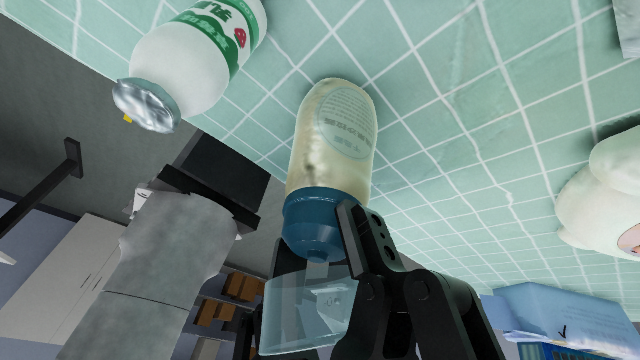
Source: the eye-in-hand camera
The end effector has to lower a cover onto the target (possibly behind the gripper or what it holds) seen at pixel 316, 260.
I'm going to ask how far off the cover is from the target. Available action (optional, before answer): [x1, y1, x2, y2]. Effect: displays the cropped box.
[230, 220, 370, 360]
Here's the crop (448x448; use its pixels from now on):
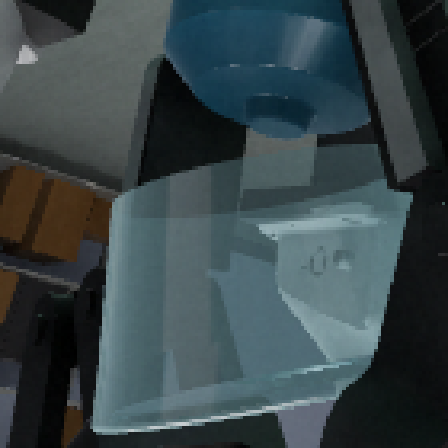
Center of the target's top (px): [275, 129]
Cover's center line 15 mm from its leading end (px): [283, 294]
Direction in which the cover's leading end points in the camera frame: [-0.16, -0.84, 0.52]
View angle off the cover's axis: 81°
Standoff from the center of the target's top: 8.7 mm
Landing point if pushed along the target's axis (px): [277, 129]
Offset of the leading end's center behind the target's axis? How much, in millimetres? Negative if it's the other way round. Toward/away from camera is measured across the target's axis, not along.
-0.3
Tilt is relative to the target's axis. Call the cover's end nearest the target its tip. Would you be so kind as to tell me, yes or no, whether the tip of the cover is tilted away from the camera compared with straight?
No
